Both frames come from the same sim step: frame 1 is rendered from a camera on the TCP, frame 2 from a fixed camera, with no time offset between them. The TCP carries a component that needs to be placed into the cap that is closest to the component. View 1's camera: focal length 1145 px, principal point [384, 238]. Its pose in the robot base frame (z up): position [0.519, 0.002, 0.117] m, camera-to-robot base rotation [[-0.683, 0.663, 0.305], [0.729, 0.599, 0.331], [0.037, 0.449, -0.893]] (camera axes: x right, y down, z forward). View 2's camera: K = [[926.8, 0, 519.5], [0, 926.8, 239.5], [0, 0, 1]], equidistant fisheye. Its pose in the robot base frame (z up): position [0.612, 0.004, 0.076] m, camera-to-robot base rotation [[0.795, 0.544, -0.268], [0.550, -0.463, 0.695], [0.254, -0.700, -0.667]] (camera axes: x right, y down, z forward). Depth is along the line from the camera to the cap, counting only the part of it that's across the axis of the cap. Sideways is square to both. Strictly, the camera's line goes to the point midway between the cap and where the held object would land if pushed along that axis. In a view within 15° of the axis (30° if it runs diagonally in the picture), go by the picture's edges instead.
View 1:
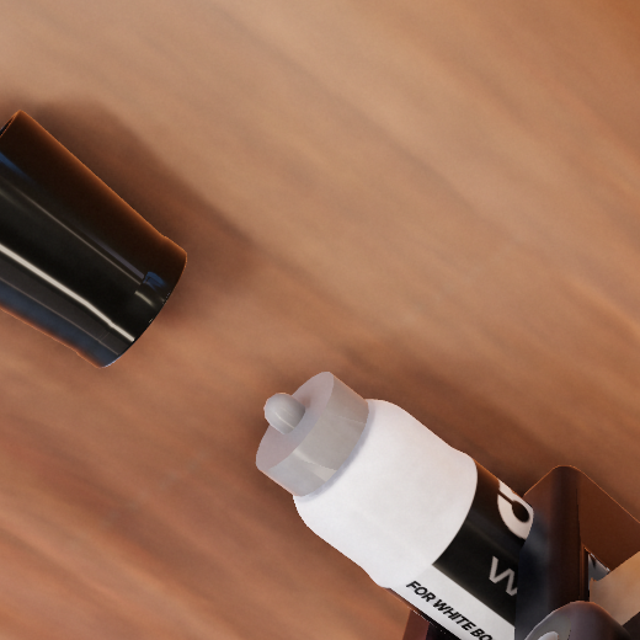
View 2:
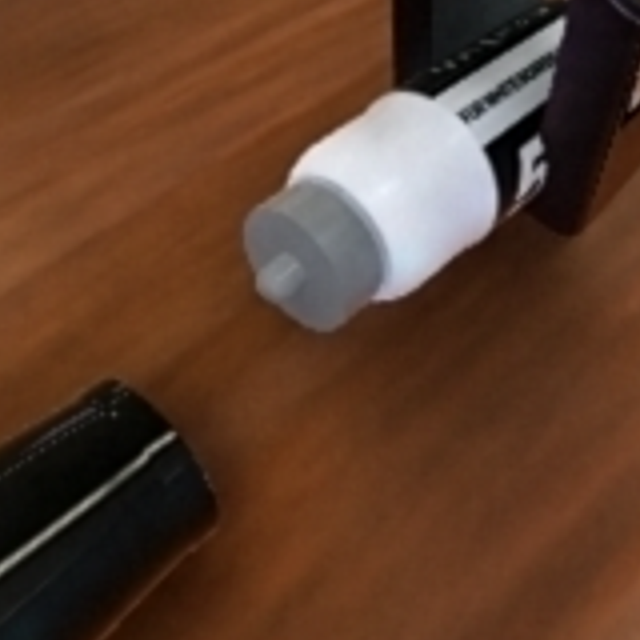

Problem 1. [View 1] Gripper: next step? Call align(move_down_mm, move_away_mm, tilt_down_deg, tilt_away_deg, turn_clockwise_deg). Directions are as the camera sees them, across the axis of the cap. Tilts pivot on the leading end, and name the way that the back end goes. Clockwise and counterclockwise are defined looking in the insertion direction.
align(0.0, 6.6, -2, 3, 0)
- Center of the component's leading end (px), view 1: [268, 399]
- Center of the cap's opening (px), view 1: [142, 309]
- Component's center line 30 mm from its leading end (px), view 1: [467, 552]
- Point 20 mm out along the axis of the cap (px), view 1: [282, 410]
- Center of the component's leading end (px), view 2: [262, 293]
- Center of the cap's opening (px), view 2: [156, 455]
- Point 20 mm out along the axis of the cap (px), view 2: [318, 330]
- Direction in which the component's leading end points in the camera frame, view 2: [-0.56, 0.50, -0.66]
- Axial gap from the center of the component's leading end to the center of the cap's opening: 15.4 mm
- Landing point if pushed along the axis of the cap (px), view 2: [126, 390]
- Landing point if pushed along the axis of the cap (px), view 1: [153, 317]
